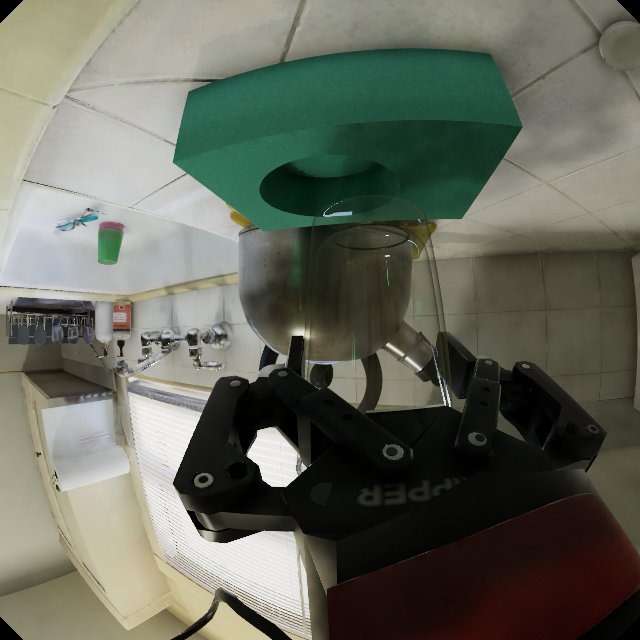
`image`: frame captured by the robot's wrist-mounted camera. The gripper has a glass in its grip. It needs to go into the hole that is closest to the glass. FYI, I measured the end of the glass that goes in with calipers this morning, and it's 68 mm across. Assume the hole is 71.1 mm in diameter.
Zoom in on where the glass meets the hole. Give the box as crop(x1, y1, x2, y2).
crop(130, 10, 510, 390)
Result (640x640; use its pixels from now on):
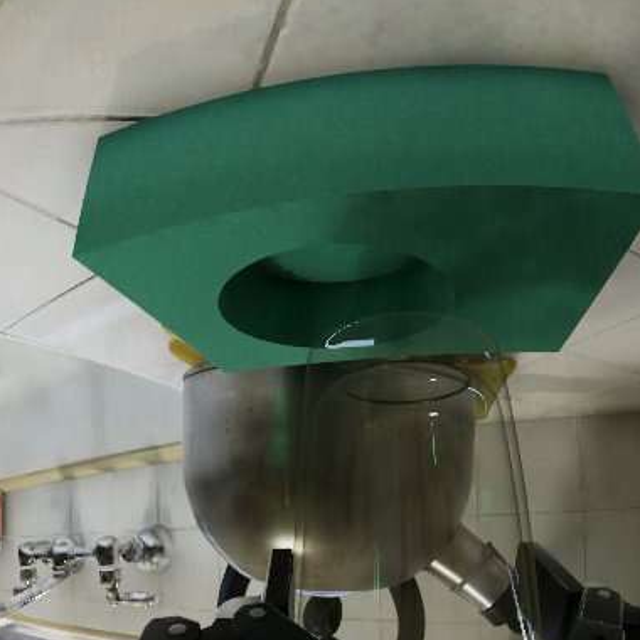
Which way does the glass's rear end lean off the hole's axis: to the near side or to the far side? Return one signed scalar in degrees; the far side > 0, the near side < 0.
-2
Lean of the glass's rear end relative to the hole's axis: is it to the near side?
yes
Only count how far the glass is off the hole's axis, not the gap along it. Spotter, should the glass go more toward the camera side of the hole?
Yes
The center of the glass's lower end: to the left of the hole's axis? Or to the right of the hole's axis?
right
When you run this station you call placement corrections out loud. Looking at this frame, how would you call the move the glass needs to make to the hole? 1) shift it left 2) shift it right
1
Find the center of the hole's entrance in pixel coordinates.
[336, 306]
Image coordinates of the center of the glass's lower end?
[402, 349]
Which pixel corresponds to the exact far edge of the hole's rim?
[344, 347]
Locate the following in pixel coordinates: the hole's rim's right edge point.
[453, 302]
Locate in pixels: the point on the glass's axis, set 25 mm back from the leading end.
[407, 421]
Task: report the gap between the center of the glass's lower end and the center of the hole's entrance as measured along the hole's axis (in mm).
7.9
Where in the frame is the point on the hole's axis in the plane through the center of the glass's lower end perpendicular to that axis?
[337, 329]
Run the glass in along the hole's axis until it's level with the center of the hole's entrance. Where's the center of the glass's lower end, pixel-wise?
[400, 328]
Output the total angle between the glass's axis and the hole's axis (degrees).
2
